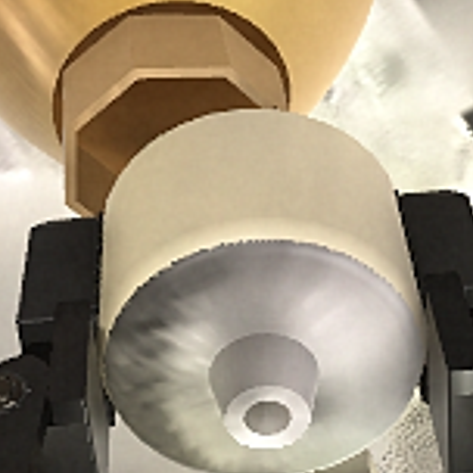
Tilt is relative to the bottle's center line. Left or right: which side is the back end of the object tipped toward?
Left

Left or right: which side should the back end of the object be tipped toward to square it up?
Right

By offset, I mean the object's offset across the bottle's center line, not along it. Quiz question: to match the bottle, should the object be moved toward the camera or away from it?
Toward it

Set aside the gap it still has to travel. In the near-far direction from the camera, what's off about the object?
It's too far from the camera.

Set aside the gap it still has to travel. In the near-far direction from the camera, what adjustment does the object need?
Move it nearer the camera.

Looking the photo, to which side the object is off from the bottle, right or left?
Right
